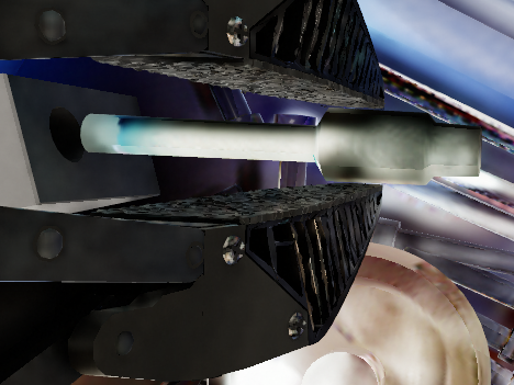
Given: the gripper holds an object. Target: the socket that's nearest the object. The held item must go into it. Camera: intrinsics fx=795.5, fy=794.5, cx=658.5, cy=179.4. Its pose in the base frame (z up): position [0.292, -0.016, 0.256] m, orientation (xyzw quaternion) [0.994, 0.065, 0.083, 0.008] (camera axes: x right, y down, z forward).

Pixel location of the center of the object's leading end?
x=91, y=133
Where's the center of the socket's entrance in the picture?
x=67, y=134
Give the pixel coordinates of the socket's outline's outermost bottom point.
x=76, y=162
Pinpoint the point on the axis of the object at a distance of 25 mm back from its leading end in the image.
x=207, y=138
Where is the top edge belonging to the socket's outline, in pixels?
x=57, y=106
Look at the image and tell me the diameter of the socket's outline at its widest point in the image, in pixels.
58
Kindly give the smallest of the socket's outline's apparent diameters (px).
30
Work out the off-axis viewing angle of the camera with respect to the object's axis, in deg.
63.5
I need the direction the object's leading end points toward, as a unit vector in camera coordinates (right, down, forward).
[-0.99, -0.04, -0.16]
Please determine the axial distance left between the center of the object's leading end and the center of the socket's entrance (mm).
6
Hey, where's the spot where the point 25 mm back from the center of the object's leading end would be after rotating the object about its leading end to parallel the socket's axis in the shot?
x=205, y=111
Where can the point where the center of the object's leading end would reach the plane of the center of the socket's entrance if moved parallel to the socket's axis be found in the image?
x=63, y=138
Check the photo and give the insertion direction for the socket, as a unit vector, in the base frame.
[-0.94, -0.34, 0.00]
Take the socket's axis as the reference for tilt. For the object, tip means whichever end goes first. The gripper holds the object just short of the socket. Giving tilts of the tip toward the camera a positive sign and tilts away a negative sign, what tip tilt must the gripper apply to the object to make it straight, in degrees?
+2.5°
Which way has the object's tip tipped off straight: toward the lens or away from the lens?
Away from the lens, by 2.5°.
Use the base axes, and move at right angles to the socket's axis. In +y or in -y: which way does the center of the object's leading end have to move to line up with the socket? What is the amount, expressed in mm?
1 mm +y
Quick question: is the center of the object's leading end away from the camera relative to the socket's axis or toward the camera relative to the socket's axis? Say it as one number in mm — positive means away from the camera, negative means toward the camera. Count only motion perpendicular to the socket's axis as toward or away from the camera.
-2
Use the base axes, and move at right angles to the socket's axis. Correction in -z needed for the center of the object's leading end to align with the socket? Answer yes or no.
yes
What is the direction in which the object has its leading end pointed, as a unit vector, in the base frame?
[-1.00, -0.09, -0.01]
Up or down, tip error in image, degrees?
Up 14.7°
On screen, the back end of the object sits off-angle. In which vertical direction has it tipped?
Down
